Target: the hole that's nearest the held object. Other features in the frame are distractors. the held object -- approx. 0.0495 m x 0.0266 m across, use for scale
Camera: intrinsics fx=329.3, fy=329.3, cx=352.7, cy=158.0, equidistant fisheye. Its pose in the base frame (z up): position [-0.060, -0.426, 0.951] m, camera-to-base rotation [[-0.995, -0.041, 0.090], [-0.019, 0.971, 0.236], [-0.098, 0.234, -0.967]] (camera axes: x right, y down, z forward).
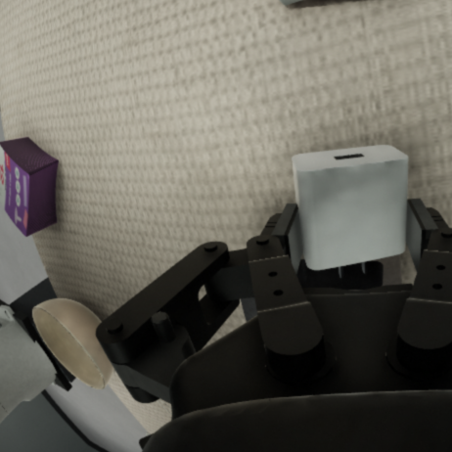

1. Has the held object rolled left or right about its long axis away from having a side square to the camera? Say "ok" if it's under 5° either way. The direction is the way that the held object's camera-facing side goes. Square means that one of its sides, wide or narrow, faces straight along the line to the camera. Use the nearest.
right

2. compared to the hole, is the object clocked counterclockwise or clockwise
counterclockwise

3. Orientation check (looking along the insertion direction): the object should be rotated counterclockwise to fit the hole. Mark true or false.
False

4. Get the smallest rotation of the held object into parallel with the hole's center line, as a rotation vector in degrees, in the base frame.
[4, 0, 1]

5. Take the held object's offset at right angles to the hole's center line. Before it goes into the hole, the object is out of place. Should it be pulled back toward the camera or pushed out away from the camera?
Pushed out

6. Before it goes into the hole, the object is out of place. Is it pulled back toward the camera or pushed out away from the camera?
Pulled back

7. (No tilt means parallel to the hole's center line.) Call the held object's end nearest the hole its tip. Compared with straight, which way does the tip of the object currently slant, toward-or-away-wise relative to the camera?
Away from the camera

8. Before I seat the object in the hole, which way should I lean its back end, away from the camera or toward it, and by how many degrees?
Away from the camera, by 4 degrees.

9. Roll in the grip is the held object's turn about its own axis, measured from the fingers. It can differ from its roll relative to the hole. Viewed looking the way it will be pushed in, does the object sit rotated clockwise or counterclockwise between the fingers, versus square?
counterclockwise

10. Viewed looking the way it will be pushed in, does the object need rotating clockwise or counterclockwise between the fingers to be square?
clockwise

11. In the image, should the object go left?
Yes

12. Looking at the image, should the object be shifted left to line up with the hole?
Yes
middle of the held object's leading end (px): [353, 274]
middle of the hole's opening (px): [335, 273]
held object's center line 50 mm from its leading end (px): [349, 187]
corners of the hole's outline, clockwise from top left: [295, 258], [383, 260], [382, 289], [282, 285]
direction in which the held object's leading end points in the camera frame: [0.03, 0.96, 0.29]
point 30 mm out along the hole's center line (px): [331, 223]

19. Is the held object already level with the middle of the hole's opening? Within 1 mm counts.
yes
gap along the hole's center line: 0.6 mm
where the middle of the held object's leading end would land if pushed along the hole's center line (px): [353, 275]
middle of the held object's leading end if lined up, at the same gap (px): [335, 272]
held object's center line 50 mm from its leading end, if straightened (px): [348, 185]
